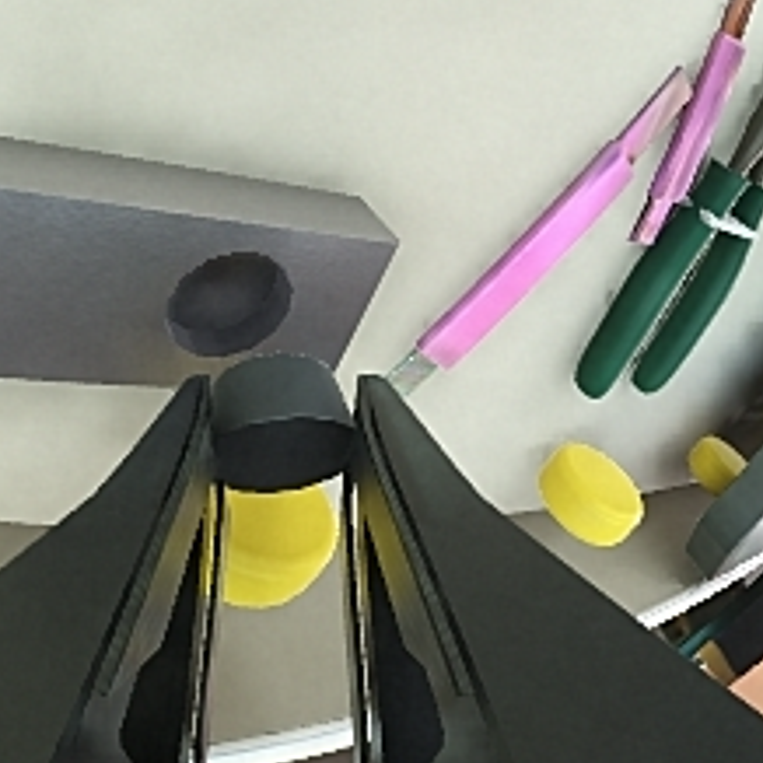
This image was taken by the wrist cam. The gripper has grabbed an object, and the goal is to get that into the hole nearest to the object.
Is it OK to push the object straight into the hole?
Not yet. Tilt the object's back end 16 degrees right and 6 degrees closer to the camera, pivoting on its leading end. Then push it straight in.
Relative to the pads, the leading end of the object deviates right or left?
Left
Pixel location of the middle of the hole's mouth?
[230, 307]
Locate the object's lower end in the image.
[271, 386]
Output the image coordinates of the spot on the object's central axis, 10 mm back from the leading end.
[279, 447]
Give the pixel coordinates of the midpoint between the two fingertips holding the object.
[280, 413]
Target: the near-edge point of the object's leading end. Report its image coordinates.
[251, 351]
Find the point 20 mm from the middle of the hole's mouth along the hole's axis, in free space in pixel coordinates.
[273, 391]
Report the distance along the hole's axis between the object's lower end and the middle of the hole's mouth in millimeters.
19.2 mm
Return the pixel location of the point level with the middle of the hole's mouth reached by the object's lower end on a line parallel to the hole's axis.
[230, 305]
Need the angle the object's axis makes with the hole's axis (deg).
17
